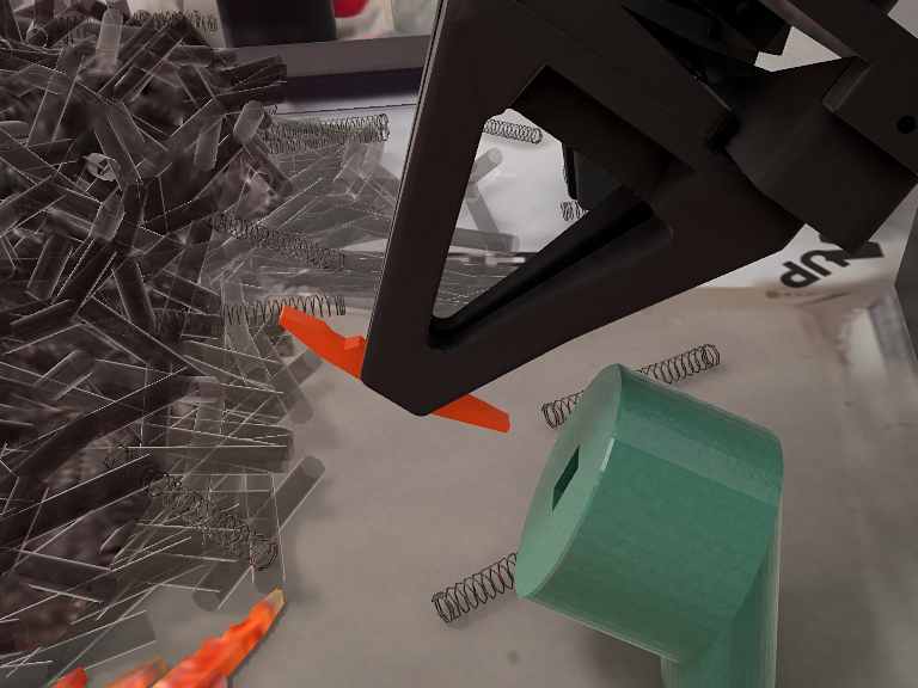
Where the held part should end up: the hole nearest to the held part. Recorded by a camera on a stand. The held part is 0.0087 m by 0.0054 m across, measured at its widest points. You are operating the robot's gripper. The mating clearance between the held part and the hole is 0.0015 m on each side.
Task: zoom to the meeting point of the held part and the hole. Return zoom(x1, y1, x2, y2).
zoom(400, 360, 620, 580)
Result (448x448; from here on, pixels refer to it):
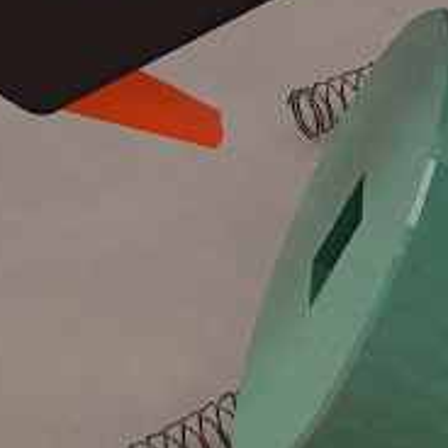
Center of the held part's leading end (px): (217, 131)
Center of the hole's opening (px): (336, 241)
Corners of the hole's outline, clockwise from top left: (364, 171), (361, 220), (308, 311), (312, 260)
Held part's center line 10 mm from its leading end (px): (125, 85)
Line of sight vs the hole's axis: 77.9°
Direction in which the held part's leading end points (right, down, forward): [0.87, 0.45, 0.22]
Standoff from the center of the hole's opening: 14.3 mm
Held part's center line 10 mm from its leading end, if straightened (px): (120, 90)
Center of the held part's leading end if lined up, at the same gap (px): (198, 183)

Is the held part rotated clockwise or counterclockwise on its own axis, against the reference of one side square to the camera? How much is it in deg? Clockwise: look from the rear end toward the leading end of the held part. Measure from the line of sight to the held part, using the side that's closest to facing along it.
Clockwise, 22.4°

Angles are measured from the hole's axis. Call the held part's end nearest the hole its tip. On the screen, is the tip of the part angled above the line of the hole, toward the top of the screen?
No

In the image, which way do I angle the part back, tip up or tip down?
Tip up

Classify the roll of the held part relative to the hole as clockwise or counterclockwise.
Counterclockwise

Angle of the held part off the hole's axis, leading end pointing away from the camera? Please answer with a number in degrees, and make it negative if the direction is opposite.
7.6

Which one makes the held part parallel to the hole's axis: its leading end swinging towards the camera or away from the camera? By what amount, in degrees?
Towards, 7.6°
